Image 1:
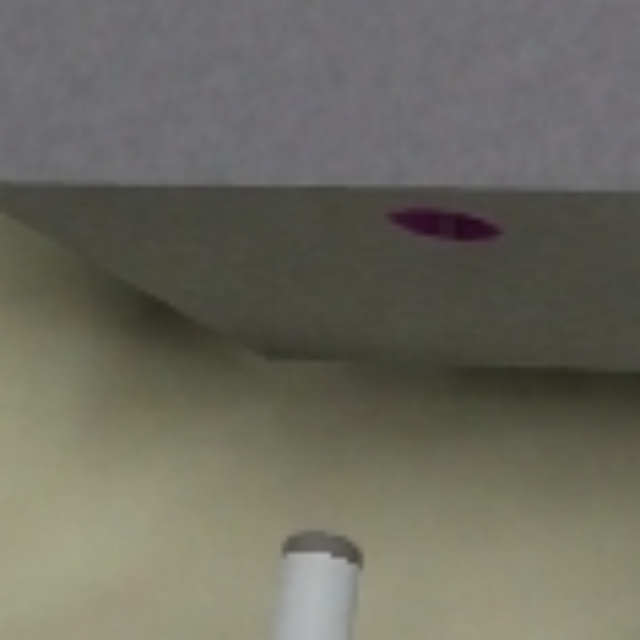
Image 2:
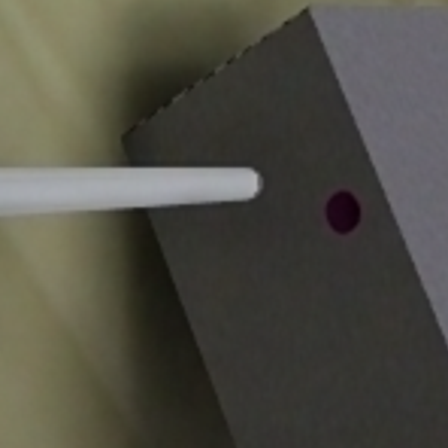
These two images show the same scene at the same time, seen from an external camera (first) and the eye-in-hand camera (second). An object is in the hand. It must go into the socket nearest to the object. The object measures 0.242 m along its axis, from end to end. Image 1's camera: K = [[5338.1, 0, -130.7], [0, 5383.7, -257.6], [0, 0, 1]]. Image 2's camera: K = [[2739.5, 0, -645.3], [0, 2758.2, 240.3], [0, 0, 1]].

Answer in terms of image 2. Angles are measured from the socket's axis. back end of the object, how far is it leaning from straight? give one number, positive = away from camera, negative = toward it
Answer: -11°
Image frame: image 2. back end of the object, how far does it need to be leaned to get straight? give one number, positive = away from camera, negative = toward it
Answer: +11°
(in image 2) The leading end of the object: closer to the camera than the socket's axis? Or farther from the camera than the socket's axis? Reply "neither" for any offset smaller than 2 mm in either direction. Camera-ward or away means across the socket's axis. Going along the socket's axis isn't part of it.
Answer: neither
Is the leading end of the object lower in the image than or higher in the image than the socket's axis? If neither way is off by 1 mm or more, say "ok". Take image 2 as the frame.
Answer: higher
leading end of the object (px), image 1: [323, 544]
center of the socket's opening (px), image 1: [445, 224]
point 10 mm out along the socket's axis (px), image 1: [420, 416]
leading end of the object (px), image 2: [249, 183]
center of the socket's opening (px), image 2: [343, 212]
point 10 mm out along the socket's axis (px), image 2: [289, 214]
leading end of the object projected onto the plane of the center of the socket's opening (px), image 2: [341, 181]
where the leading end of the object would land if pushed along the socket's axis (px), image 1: [367, 215]
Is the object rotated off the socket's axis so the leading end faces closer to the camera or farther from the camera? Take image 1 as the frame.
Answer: farther
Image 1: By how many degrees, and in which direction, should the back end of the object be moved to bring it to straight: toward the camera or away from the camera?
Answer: 11°, away from the camera
